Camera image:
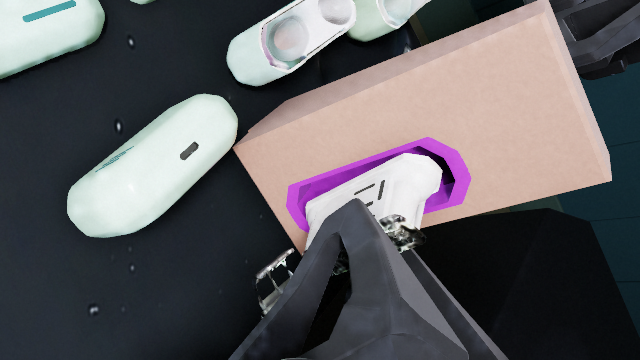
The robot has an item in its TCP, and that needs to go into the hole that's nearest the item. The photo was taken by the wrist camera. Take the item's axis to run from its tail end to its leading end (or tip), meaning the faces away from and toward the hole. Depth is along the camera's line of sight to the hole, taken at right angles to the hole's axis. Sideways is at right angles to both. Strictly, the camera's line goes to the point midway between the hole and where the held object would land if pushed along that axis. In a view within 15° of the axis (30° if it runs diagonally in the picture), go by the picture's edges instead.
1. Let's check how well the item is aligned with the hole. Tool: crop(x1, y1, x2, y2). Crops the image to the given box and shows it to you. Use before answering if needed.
crop(230, 50, 530, 350)
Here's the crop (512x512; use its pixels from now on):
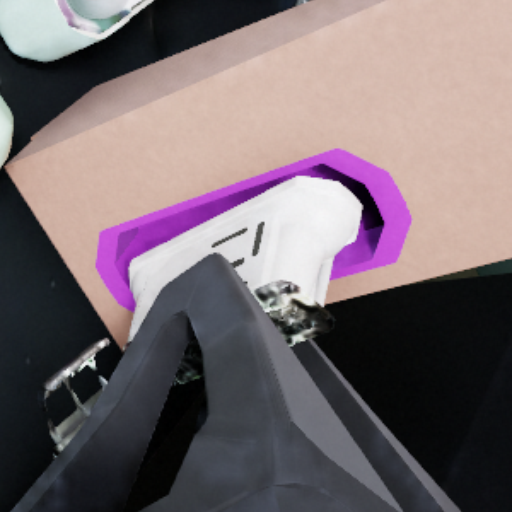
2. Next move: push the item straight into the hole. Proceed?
Not yet. Swing the item's tail end 12.9° to the left and 11.6° toward the viewer, pivoting on its leading end. Roll it 9.7° clockwise, as seen from its tail end. Move the item 3.2 mm away from the viewer. Then guide it straight in.
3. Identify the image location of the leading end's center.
[237, 245]
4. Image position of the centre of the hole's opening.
[238, 245]
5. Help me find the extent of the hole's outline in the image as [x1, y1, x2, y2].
[115, 165, 381, 312]
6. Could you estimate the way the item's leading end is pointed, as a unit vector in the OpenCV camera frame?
[0.23, -0.73, 0.65]
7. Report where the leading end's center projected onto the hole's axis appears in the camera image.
[232, 256]
